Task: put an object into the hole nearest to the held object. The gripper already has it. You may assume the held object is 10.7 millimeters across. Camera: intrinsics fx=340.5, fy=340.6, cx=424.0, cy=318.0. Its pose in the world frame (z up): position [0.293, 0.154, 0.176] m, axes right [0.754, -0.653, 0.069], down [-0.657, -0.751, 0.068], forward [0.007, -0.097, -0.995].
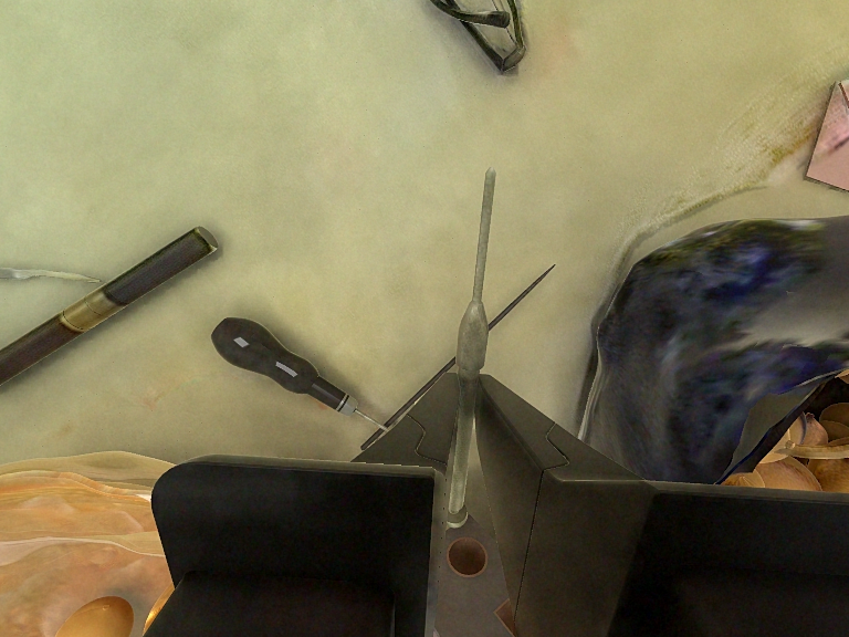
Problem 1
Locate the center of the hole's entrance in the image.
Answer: (467, 556)
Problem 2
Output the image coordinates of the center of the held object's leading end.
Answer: (452, 517)
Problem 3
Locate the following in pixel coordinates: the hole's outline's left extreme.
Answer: (448, 554)
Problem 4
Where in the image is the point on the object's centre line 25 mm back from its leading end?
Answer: (457, 471)
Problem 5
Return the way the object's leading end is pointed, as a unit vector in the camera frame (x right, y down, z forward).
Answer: [-0.03, 0.90, 0.44]
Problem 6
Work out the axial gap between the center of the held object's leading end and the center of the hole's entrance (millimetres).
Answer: 17.3
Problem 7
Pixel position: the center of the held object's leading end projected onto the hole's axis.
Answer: (467, 522)
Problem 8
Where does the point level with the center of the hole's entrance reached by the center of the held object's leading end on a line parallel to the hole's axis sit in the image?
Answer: (453, 550)
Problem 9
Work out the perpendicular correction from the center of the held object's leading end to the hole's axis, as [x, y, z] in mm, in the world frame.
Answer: [3.5, -3.7, 3.0]
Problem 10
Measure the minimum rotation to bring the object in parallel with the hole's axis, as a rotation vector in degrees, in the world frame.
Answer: [-7, 4, 3]
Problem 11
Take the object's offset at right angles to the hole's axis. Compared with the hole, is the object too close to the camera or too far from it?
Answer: Too far
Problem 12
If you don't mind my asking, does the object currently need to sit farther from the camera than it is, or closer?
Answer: closer
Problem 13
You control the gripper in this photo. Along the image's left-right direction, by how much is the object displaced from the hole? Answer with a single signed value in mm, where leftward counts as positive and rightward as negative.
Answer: +5.5 mm
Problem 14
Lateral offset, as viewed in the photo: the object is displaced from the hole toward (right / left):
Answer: Left
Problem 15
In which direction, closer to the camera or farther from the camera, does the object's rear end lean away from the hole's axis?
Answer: Closer
